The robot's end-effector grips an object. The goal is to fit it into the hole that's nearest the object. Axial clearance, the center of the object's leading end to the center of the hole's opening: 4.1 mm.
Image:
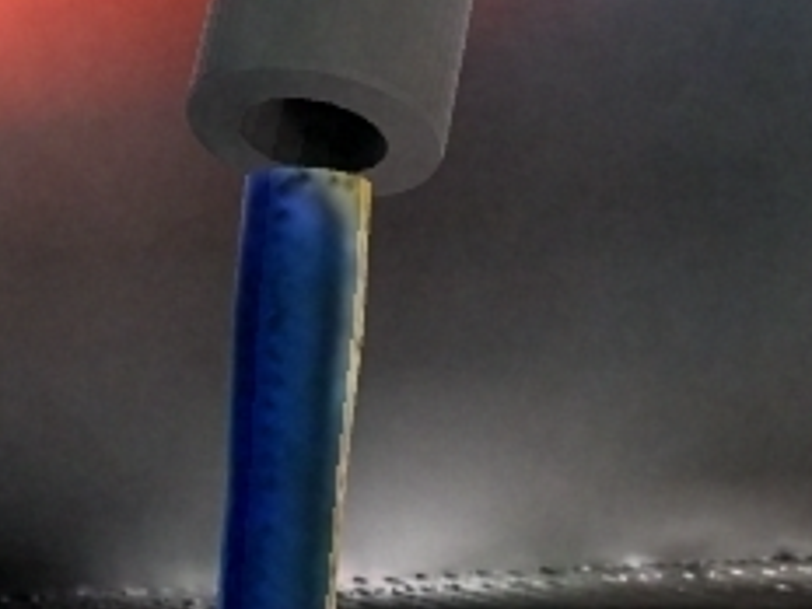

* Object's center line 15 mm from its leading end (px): (289, 418)
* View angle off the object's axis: 77 degrees
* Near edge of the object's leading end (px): (313, 167)
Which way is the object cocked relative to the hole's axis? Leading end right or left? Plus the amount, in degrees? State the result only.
7 degrees left
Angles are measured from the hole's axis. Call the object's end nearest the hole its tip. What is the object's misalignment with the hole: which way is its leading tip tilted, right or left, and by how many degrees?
Left, 7 degrees
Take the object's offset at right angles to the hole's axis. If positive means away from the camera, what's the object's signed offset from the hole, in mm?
-2 mm
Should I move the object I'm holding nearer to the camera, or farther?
I should move it farther.
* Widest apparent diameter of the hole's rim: 151 px
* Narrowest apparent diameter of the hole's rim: 71 px
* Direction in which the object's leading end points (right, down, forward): [0.08, -1.00, 0.04]
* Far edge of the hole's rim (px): (305, 171)
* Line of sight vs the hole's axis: 63 degrees
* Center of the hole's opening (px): (312, 137)
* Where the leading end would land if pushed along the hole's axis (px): (320, 124)
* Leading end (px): (308, 182)
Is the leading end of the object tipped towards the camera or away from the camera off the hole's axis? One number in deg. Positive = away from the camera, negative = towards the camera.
-13
